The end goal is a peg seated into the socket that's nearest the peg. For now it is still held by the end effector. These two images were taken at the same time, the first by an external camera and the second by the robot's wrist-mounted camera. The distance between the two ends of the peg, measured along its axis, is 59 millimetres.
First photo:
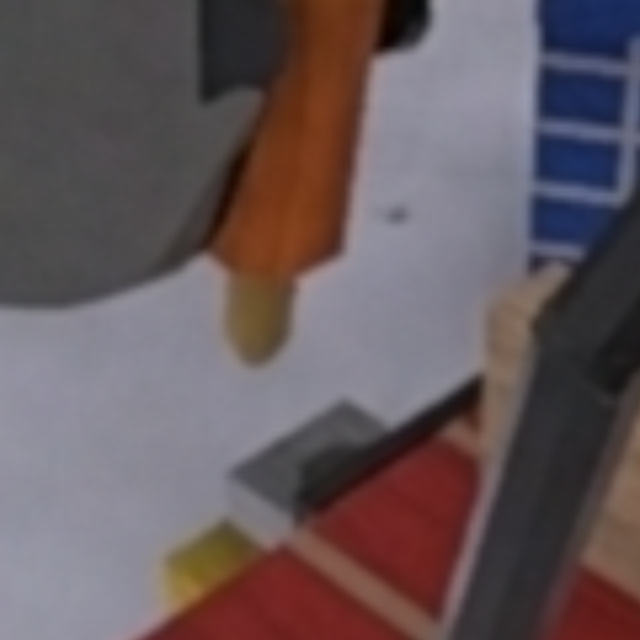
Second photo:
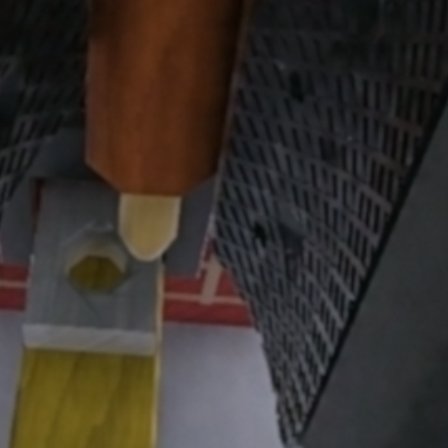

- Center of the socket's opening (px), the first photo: [347, 472]
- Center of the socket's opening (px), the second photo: [96, 260]
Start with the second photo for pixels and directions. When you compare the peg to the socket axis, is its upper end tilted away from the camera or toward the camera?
Away
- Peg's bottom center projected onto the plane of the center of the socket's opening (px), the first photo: [264, 475]
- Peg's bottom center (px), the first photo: [254, 357]
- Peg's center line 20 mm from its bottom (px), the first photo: [271, 190]
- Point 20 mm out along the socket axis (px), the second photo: [99, 175]
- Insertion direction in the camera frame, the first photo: [-0.08, 0.83, 0.56]
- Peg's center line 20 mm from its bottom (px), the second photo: [156, 116]
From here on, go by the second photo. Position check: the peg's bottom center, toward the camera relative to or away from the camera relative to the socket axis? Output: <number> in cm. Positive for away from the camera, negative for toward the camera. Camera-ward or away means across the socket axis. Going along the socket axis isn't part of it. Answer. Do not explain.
-0.56
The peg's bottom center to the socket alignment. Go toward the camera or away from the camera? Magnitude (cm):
0.56 cm away
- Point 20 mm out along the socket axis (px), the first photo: [340, 309]
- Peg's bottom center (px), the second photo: [145, 249]
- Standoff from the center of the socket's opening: 1.46 cm
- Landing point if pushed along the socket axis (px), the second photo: [138, 305]
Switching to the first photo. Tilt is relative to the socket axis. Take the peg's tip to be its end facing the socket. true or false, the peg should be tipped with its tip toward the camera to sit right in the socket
true
